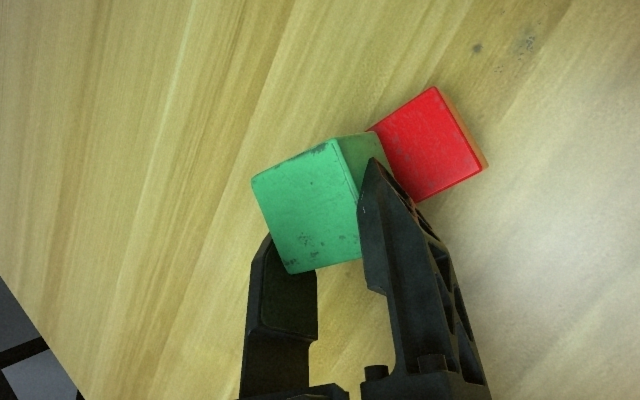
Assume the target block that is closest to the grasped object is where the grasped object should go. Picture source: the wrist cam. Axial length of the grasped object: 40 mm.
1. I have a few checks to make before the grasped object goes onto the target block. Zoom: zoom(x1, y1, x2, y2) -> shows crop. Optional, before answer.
zoom(230, 30, 560, 360)
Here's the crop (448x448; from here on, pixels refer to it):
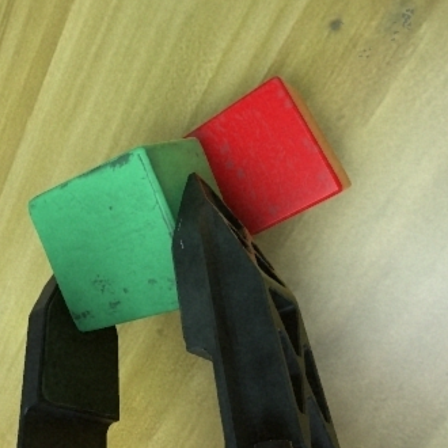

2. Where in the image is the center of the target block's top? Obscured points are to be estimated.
x=249, y=166

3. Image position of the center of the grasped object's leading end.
x=167, y=216

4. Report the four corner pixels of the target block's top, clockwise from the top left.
x=169, y=145, x=277, y=72, x=345, y=190, x=224, y=250

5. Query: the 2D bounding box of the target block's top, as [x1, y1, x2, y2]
[169, 72, 345, 250]

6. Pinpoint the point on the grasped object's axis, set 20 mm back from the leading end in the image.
x=140, y=230

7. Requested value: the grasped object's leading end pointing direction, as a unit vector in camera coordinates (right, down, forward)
[0.48, -0.23, 0.85]

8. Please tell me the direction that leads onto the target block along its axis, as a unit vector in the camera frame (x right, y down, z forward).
[0.50, -0.13, 0.86]

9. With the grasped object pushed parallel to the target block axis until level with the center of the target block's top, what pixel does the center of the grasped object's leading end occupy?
x=177, y=214

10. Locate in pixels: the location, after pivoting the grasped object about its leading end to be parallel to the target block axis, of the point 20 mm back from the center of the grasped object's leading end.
x=139, y=223

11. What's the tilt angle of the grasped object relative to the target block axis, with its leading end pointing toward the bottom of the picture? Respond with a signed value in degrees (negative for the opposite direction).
-6

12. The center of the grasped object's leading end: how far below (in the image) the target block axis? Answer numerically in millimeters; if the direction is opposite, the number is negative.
12.1

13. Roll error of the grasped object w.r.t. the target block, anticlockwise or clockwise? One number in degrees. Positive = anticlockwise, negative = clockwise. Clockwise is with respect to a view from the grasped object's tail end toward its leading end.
-9

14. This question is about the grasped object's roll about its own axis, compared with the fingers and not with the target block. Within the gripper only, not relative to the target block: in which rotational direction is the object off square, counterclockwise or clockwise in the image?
Clockwise

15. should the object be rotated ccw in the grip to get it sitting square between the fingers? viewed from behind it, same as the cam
yes

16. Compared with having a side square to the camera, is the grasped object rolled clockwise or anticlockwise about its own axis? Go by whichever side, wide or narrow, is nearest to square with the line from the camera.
Clockwise

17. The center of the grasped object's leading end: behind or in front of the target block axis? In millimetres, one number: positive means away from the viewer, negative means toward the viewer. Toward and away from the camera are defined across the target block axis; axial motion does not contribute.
26.7

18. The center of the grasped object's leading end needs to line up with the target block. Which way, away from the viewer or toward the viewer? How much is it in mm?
Toward, 26.7 mm
